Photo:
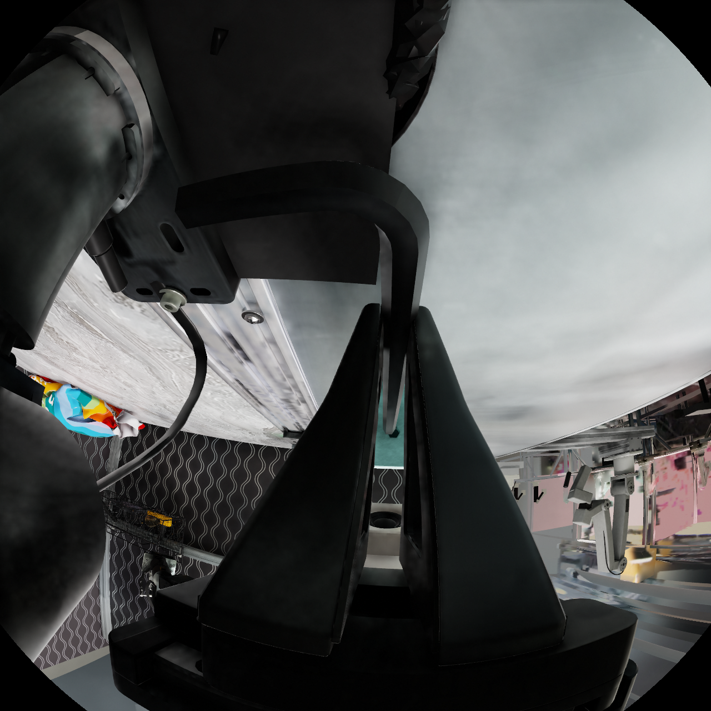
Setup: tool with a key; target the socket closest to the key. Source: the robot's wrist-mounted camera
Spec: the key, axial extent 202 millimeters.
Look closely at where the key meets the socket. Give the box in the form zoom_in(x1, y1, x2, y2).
zoom_in(350, 370, 450, 470)
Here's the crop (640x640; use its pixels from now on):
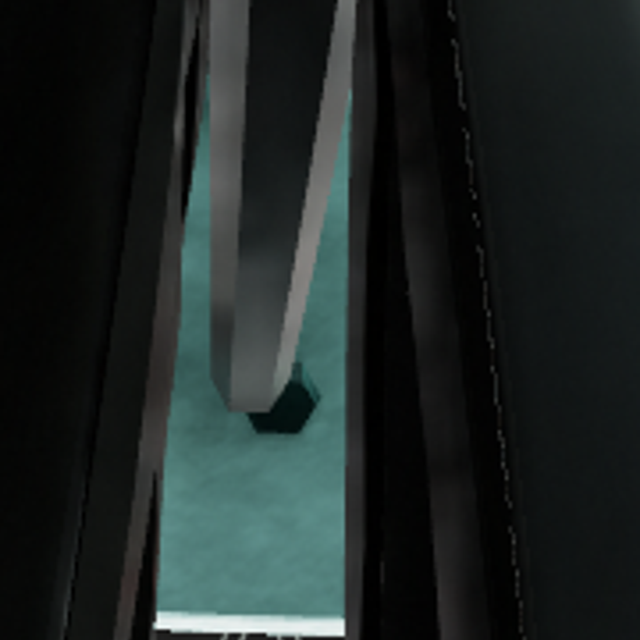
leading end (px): (249, 378)
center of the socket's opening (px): (279, 396)
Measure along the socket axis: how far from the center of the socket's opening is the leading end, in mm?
Unclear from nearly end-on: probably 0 to 22 mm. A side view would help.
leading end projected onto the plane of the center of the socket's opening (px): (250, 381)
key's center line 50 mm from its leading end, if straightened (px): (227, 273)
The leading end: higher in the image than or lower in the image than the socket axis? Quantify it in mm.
higher, 2 mm
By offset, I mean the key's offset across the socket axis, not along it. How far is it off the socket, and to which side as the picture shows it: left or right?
3 mm to the left
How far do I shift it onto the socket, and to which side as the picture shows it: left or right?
3 mm to the right
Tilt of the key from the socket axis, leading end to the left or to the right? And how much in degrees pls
left, 3°
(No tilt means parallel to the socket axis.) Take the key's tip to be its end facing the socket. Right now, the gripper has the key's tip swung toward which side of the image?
Left
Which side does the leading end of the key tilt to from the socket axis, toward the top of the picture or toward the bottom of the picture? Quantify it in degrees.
up, 1°
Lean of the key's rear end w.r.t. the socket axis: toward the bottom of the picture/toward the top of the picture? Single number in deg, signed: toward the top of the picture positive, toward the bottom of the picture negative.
-1
